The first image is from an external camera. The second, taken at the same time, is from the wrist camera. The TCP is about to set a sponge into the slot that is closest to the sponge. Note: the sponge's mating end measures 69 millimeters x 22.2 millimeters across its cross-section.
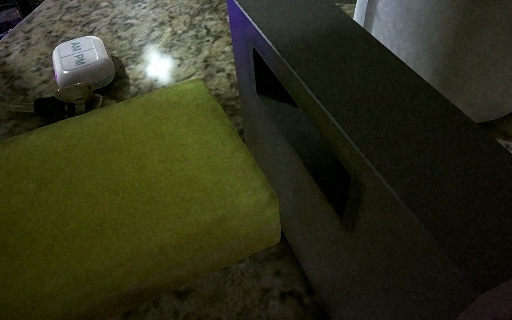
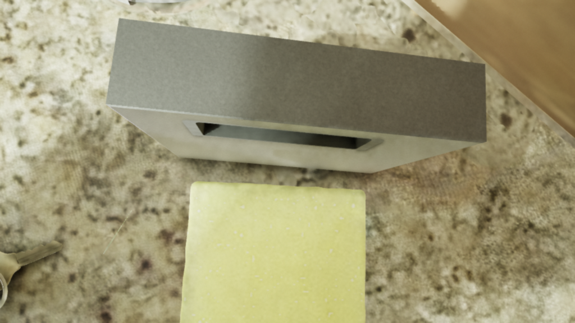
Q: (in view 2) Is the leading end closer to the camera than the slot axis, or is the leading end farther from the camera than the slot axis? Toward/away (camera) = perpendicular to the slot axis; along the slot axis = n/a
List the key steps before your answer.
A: View 2: leading end at (278, 185), slot at (283, 137)
View 1: leading end at (238, 147), slot at (293, 125)
Let g be the gap along the axis, d the offset away from view 2's camera, and s the offset to the right in view 2
s ≈ -0.7 mm
In view 2 it looks 20.6 mm out along the axis: 0.98 g + 0.22 d = 20.6
In view 1 it looks 0.9 mm across the axis (down is positive): 0.73 d + 0.68 s = 0.9
Solving: g = 20.6 mm, d = 1.9 mm
So: Farther

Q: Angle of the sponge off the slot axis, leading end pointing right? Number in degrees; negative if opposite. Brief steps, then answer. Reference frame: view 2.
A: Leading end at (278, 185)
50 mm back along its center line: (273, 311)
If it were straight, that would be at (269, 310)
The difference has a component of 3.9 px right
At about 2.51 px/mm, that's 3.9 / 2.51 = 1.6 mm
Its rear end leans asin(1.6 / 50) = 2° that way, so its leading end points left
So: -2

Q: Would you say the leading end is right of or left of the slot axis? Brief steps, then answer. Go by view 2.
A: Leading end at (278, 185), slot at (283, 137)
Gap along the axis ≈ 20.7 mm
Pushed straight in, it lands at (282, 137)
Its miss has a component of 1.6 px left
Scale that way ≈ 2.34 px/mm
Offset = 1.6 / 2.34 = 0.7 mm
So: Left

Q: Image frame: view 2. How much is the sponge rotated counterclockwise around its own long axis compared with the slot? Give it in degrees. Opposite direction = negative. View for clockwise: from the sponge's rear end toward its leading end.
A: 5
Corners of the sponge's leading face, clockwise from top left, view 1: (201, 73), (282, 193), (285, 239), (211, 118)
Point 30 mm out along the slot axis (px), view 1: (213, 153)
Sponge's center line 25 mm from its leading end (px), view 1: (169, 173)
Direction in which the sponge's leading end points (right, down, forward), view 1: [0.91, -0.35, 0.23]
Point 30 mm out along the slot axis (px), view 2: (278, 208)
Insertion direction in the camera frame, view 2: [0.07, -0.99, 0.14]
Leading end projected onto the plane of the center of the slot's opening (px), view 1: (292, 127)
